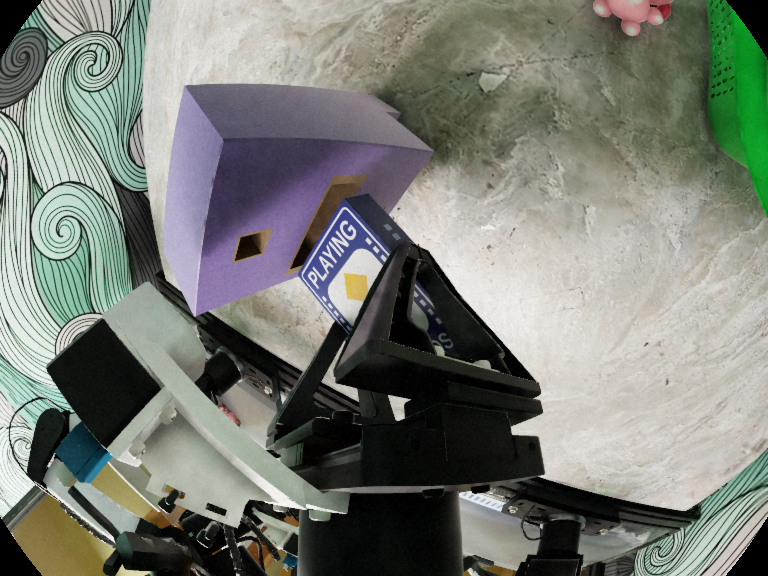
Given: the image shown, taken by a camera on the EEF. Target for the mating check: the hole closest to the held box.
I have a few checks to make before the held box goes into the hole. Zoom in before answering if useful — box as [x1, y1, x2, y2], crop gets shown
[230, 140, 400, 310]
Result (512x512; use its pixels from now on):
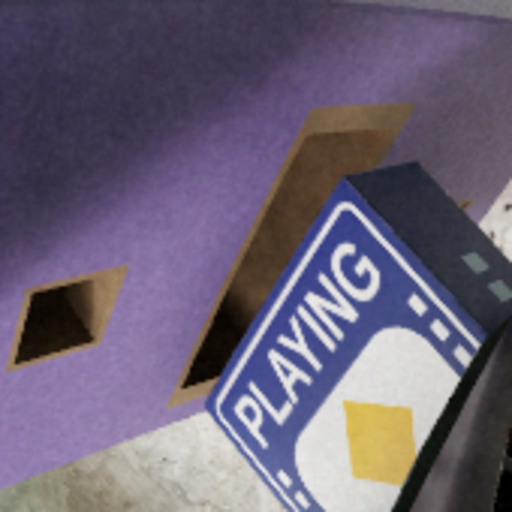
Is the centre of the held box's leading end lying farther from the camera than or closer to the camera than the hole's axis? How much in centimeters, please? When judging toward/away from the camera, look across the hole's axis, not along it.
Closer, 0.25 cm
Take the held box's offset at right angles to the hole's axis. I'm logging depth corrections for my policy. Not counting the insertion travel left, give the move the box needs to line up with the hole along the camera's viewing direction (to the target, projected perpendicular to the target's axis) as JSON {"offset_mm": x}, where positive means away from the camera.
{"offset_mm": 2.5}
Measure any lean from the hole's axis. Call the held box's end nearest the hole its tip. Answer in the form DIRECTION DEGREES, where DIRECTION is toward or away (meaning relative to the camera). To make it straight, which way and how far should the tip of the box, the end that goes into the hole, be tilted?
away 5.3
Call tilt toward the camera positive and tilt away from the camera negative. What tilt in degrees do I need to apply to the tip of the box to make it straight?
-5.3°
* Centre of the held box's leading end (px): (299, 289)
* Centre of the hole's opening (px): (279, 265)
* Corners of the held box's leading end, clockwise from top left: (341, 173), (416, 158), (269, 374), (200, 406)
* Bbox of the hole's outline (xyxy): [180, 127, 396, 390]
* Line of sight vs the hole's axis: 62.7°
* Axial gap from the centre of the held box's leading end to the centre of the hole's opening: 0.76 cm
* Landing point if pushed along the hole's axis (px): (274, 260)
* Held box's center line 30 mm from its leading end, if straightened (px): (403, 412)
